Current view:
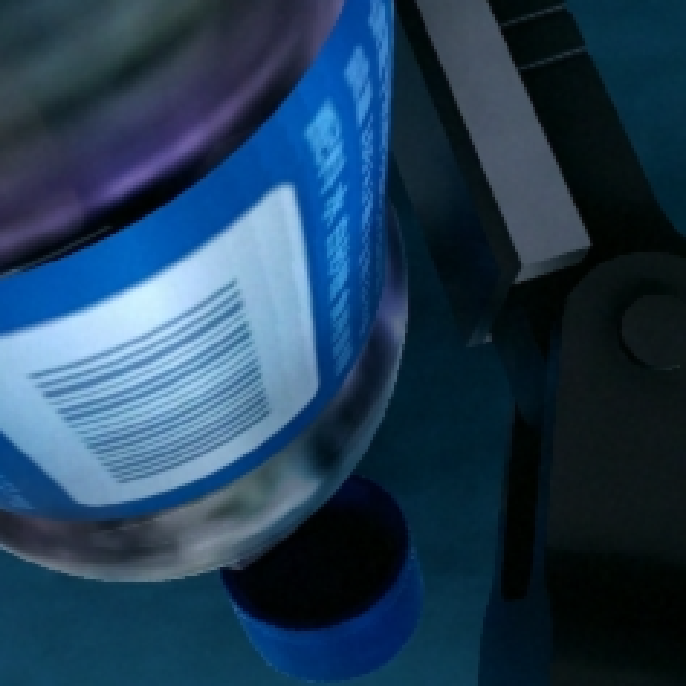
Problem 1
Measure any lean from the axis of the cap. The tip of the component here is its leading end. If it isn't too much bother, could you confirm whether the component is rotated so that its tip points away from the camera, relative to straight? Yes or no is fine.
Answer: Yes
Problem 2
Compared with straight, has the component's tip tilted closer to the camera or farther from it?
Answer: Farther from the camera.
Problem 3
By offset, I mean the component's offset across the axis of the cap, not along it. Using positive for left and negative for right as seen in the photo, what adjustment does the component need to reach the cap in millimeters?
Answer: -9 mm
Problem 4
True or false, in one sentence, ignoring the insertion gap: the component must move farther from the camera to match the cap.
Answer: False, it must not move farther from the camera.
